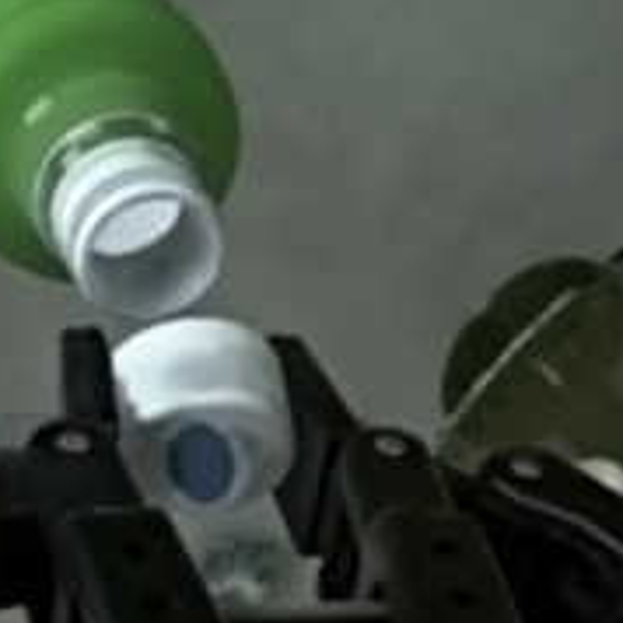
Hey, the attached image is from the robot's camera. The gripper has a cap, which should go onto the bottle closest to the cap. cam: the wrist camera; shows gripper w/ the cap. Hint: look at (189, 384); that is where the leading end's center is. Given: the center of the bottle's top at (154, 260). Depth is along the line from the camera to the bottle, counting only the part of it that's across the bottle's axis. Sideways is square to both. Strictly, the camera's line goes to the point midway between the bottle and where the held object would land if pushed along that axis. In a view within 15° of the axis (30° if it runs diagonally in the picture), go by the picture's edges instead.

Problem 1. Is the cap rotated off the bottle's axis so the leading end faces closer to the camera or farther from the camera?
Closer

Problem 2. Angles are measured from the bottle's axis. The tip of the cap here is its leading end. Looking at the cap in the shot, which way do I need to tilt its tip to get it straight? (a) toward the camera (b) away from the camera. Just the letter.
b

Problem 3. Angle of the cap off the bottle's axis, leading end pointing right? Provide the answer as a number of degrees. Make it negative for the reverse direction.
12

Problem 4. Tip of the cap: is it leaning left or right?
Right.

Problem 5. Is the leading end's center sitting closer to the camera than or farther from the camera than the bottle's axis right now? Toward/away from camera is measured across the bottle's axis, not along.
Farther
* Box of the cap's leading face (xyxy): [98, 317, 279, 442]
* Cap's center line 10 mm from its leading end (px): (196, 430)
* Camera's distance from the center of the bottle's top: 16.8 cm
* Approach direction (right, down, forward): [-0.17, -0.52, 0.83]
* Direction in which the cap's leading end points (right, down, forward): [-0.03, -0.69, 0.72]
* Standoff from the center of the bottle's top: 15.1 mm
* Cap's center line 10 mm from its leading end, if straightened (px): (206, 420)
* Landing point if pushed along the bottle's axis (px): (166, 335)
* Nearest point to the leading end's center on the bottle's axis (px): (178, 305)
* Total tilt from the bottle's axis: 14°
